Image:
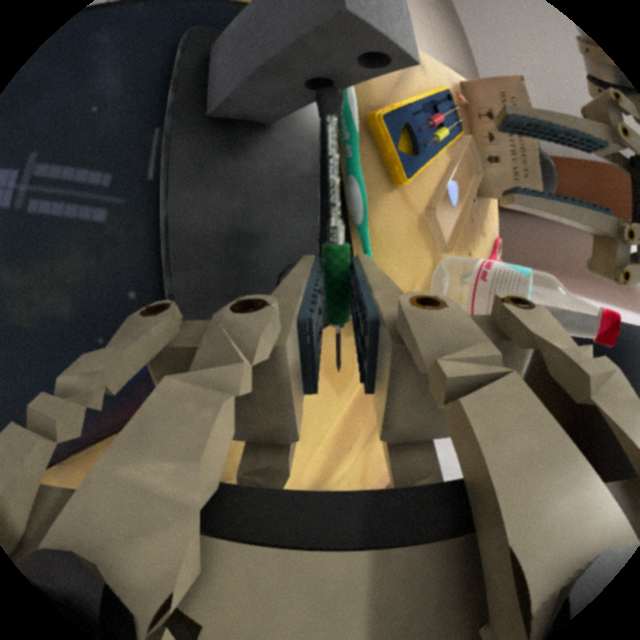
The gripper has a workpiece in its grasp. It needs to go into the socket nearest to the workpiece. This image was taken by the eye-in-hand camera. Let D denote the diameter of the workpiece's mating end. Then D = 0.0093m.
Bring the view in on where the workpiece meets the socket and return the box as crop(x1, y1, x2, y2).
crop(250, 20, 420, 190)
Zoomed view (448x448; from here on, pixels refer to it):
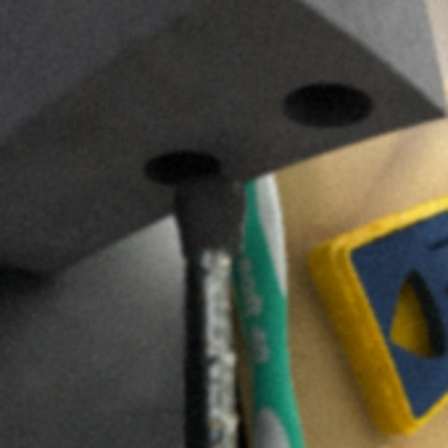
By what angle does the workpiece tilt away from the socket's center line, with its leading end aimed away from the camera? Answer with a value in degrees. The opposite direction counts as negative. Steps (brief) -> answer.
If it were straight, the workpiece would be seen about 62° from end-on
It's seen about 69° from end-on
Its tail end leans 69 - 62 = 7° further from the camera, so its leading end points nearer to the camera
Answer: -7
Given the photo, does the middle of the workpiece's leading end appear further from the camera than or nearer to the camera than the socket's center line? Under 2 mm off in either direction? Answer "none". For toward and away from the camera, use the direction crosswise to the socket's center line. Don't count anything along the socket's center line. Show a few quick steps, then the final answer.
Leading end at (208, 185), socket at (182, 169)
Gap along the axis ≈ 4.6 mm
Pushed straight in, it lands at (206, 157)
Its miss has a component of 10.9 px nearer to the camera
Scale that way ≈ 3.48 px/mm
Offset = 10.9 / 3.48 = 3.1 mm
Answer: Nearer
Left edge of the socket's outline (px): (142, 171)
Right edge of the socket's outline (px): (222, 167)
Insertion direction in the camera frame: [-0.04, -0.94, -0.35]
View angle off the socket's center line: 60 deg
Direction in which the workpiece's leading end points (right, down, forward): [-0.05, -0.89, -0.46]
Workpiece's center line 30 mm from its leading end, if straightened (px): (219, 400)
